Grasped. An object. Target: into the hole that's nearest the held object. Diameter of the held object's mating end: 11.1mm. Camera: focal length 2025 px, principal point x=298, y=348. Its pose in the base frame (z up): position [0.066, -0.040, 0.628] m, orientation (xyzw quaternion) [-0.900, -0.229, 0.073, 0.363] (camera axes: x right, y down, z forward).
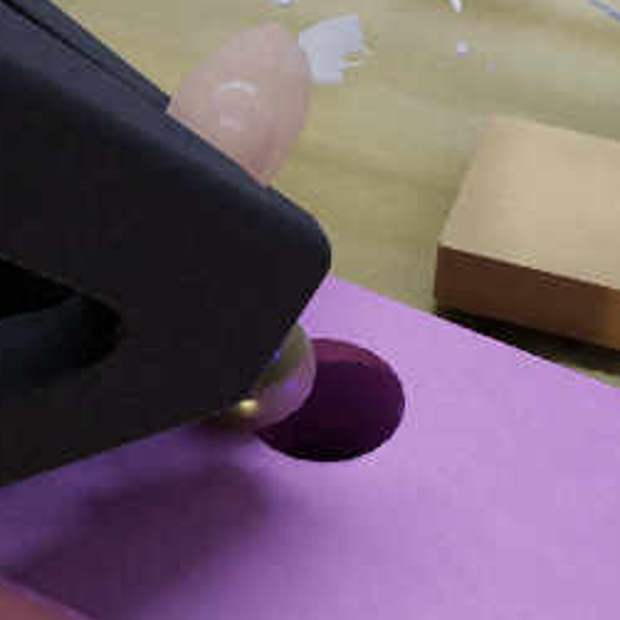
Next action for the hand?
Move the object 6 mm right and 2 mm to the near side. Then guide it straight in.
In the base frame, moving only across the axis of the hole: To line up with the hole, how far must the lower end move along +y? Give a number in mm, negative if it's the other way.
1
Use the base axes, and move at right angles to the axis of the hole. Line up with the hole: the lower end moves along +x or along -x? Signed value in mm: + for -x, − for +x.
-6
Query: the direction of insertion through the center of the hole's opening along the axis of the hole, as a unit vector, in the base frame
[0.00, 0.00, -1.00]
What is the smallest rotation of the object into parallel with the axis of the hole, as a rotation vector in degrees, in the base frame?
[-1, 1, 0]
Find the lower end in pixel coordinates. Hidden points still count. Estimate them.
x=235, y=375
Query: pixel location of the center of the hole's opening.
x=322, y=398
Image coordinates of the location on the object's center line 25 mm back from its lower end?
x=233, y=105
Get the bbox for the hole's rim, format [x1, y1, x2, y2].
[238, 338, 405, 462]
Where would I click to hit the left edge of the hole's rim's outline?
x=237, y=395
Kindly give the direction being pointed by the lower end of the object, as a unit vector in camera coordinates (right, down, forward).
[-0.02, 0.68, 0.73]
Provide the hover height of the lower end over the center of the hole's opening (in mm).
0 mm
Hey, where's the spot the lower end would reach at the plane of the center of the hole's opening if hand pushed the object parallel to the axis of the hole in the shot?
x=235, y=377
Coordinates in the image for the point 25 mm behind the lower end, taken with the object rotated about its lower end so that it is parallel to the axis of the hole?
x=240, y=103
